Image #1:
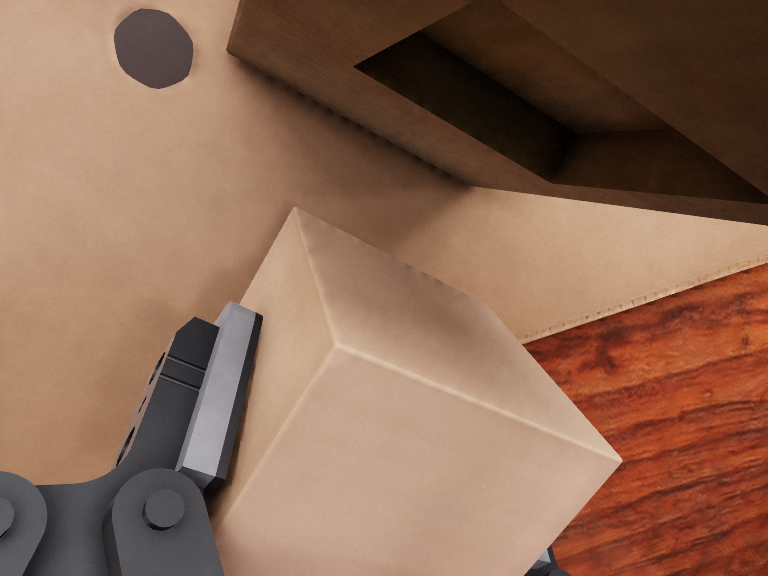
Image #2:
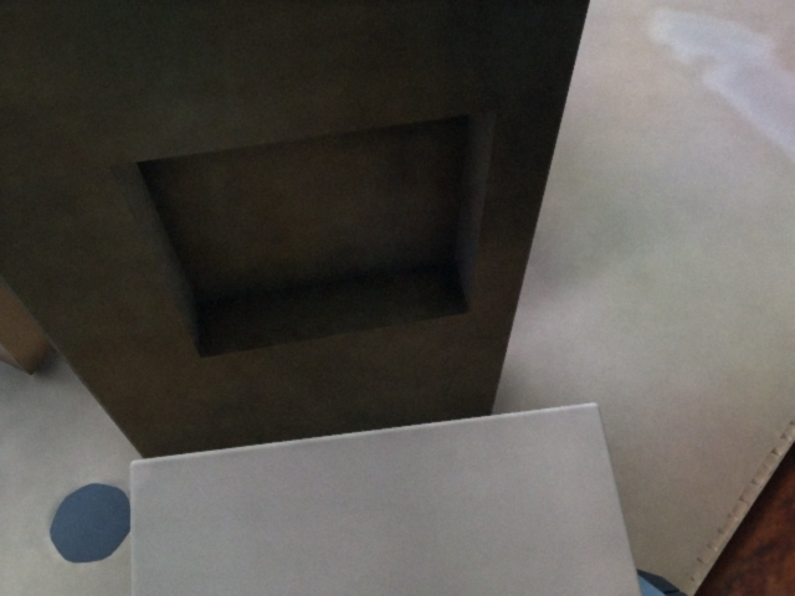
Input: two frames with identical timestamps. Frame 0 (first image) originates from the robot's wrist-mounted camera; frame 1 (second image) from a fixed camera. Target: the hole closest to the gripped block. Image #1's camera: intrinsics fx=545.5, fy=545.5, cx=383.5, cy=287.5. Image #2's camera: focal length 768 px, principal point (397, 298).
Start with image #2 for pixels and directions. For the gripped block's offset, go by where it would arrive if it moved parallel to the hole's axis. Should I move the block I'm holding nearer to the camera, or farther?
I should move it nearer.
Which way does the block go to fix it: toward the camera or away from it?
Toward the camera, 2.5 mm.
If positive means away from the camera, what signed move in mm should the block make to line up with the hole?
-2.5 mm
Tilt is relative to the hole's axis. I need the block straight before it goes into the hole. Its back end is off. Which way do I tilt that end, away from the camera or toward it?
Toward the camera.
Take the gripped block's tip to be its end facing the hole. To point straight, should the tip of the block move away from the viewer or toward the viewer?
away
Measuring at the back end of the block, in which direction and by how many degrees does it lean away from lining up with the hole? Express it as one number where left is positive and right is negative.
+3°
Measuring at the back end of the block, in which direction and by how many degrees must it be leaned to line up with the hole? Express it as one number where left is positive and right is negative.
-3°
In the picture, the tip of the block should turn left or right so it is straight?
left
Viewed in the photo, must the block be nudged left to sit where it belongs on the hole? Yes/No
Yes
